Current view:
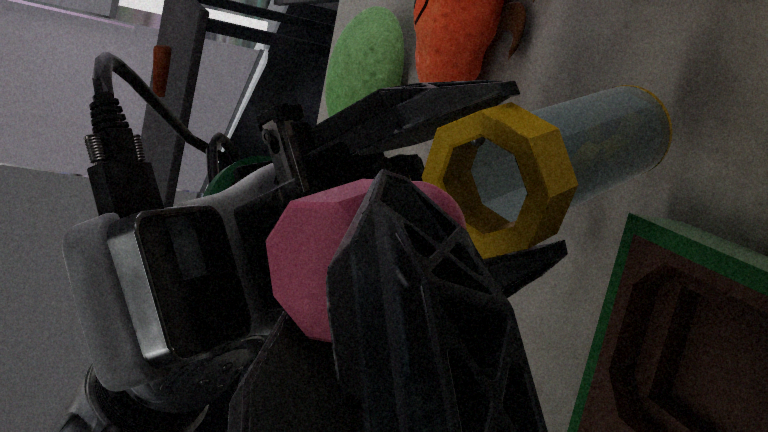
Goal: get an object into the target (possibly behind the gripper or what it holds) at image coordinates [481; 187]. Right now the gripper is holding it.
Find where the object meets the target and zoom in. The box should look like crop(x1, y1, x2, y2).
crop(220, 10, 640, 430)
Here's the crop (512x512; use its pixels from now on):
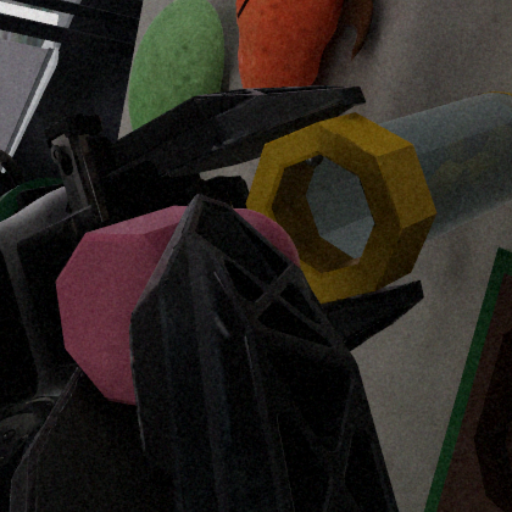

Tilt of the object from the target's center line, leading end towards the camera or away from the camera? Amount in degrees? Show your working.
If it were straight, the object would be seen about 42° from end-on
It's seen about 36° from end-on
Its rear end leans 42 - 36 = 6° towards the camera, so its leading end points away from the camera
Answer: Away, 6°

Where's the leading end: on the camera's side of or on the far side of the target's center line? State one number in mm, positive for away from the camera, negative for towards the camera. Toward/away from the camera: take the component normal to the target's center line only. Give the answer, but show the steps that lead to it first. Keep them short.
Leading end at [256, 263], target at [318, 216]
Gap along the axis ≈ 25.3 mm
Pushed straight in, it lands at [334, 231]
Its miss has a component of 8.8 px towards the camera
Scale that way ≈ 4.03 px/mm
Offset = 8.8 / 4.03 = 2.2 mm
Answer: -2.2

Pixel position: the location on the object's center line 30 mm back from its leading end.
[153, 308]

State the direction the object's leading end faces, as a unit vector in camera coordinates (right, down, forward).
[0.59, -0.22, 0.78]

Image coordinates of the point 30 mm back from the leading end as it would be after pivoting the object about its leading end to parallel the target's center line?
[140, 312]
